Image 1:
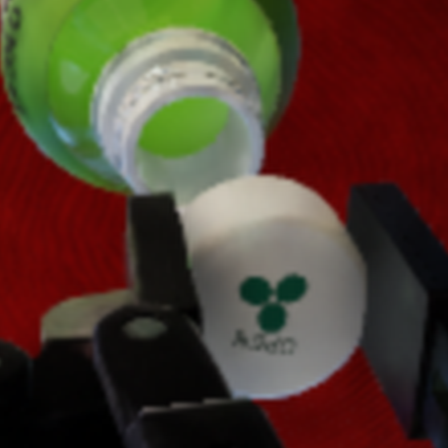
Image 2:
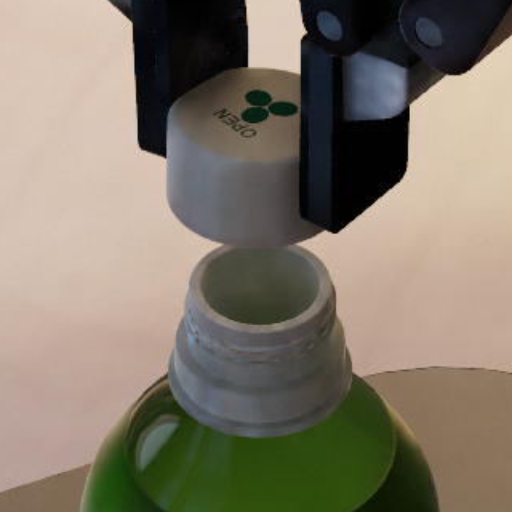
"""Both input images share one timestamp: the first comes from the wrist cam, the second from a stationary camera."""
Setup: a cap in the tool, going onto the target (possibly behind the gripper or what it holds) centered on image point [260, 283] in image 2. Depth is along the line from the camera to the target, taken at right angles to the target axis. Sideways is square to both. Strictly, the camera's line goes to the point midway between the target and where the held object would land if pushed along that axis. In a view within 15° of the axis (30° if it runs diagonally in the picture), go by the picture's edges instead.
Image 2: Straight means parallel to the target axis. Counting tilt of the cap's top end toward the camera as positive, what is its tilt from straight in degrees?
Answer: -5°
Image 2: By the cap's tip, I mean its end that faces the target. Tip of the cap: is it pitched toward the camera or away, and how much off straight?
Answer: Toward, 5°
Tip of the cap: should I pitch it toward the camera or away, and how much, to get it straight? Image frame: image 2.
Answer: Away, 5°
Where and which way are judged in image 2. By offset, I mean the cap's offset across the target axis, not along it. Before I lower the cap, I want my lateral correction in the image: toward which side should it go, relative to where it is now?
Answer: The right.
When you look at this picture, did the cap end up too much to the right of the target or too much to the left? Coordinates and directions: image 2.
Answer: left
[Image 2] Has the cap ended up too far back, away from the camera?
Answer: No
